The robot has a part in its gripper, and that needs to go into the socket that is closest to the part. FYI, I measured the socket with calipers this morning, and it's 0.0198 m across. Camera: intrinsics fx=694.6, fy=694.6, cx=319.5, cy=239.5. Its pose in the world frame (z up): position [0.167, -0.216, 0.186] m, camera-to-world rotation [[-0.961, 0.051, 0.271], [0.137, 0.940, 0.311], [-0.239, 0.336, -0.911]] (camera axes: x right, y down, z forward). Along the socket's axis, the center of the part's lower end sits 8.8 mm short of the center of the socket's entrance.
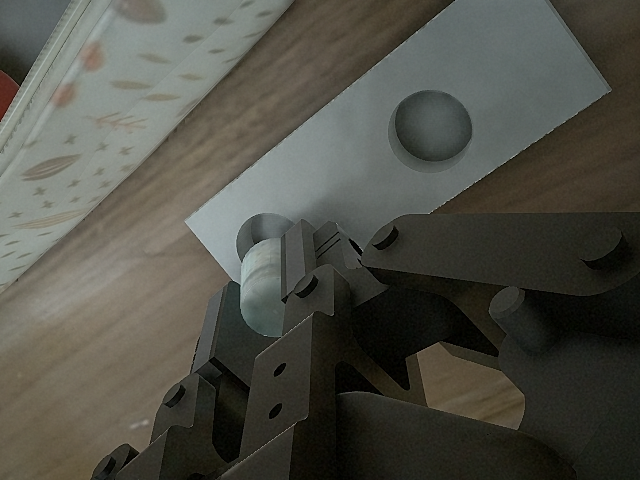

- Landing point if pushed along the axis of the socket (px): [287, 259]
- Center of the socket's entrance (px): [271, 248]
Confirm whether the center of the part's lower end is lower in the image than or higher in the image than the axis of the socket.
Lower
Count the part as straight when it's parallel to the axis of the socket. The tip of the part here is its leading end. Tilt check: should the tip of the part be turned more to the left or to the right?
right
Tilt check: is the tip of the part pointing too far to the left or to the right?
left
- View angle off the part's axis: 23.8 deg
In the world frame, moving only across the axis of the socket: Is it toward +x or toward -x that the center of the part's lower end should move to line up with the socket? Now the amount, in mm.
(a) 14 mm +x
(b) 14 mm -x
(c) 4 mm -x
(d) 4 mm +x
d
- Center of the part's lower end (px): [277, 271]
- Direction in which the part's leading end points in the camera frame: [-0.04, -0.36, 0.93]
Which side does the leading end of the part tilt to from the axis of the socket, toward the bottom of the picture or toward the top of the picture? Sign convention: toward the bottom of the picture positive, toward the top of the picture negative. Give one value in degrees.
-0.9
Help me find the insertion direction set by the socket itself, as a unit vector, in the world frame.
[0.00, 0.00, -1.00]
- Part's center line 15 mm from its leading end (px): [276, 297]
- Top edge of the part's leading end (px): [276, 237]
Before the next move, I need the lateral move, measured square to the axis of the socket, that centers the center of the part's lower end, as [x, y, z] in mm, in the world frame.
[4.0, -3.3, 0.0]
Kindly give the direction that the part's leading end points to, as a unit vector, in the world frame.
[0.27, -0.05, -0.96]
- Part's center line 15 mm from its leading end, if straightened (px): [258, 296]
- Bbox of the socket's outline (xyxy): [236, 212, 307, 282]
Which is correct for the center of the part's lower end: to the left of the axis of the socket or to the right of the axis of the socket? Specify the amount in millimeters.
Right, 4 mm
